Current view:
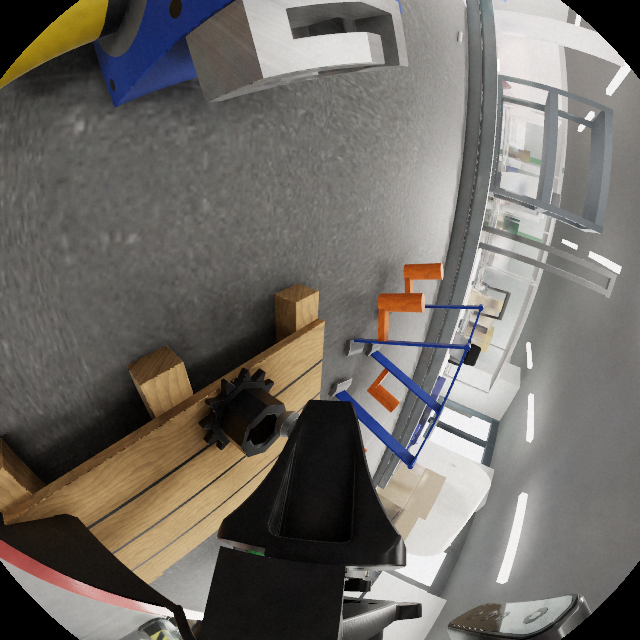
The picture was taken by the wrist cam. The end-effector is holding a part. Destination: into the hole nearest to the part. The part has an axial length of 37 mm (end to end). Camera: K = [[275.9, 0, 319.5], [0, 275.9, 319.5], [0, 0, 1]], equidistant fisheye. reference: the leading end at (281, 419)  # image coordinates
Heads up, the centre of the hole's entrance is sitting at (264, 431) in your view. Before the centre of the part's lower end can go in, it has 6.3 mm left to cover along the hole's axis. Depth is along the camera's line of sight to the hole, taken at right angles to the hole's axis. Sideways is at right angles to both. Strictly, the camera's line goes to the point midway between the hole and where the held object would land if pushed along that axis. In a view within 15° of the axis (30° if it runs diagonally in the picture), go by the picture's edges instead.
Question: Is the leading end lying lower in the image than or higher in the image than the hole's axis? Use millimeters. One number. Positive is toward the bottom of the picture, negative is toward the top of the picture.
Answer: -12

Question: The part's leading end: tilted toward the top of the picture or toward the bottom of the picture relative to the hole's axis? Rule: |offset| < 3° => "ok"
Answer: ok

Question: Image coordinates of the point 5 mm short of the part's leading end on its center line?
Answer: (288, 424)

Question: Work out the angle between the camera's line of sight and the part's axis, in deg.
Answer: 63°

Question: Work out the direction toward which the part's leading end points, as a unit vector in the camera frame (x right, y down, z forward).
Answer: [-0.81, -0.32, 0.50]

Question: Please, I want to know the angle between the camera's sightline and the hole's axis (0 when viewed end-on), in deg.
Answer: 62°

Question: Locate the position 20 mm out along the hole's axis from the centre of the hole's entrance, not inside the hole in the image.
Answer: (290, 451)

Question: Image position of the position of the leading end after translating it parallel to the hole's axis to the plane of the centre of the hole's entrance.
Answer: (273, 413)

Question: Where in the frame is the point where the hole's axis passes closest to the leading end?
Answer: (271, 437)

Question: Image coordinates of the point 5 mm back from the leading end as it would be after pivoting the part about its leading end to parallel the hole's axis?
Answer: (288, 424)
